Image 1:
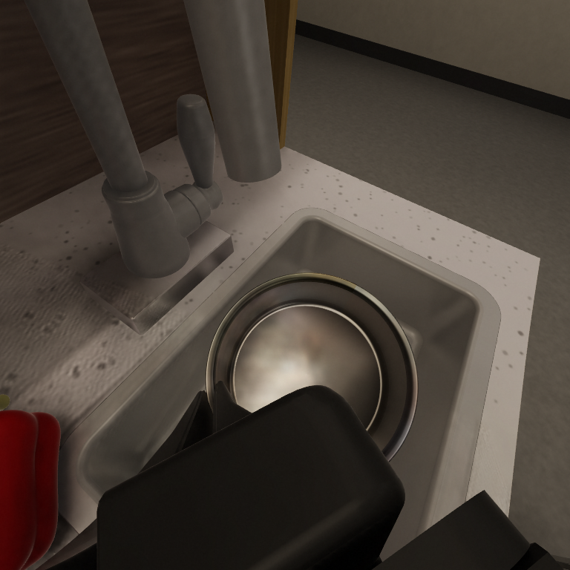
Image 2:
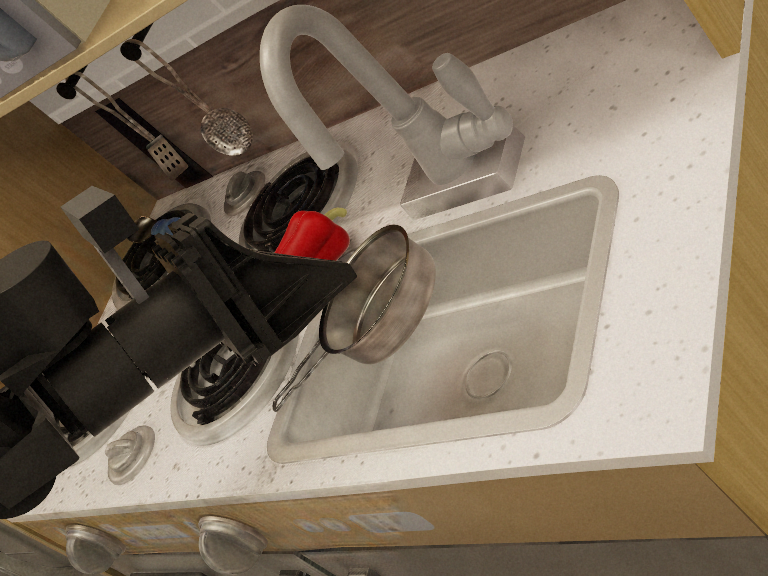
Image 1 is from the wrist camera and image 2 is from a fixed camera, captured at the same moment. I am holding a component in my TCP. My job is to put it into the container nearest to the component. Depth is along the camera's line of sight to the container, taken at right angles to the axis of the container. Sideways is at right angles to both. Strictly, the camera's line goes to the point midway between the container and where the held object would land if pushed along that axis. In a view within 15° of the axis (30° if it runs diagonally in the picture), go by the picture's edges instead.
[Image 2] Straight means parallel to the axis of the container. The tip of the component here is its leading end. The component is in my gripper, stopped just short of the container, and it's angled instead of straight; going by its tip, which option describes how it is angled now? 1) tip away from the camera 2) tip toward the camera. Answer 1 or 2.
2
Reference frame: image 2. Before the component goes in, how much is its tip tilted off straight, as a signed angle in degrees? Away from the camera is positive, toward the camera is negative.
-8°
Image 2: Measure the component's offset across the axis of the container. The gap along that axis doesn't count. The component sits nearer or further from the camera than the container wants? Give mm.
Further, 17.4 mm.
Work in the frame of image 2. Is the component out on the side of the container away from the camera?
Yes
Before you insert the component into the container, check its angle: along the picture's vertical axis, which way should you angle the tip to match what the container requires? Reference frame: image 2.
Down
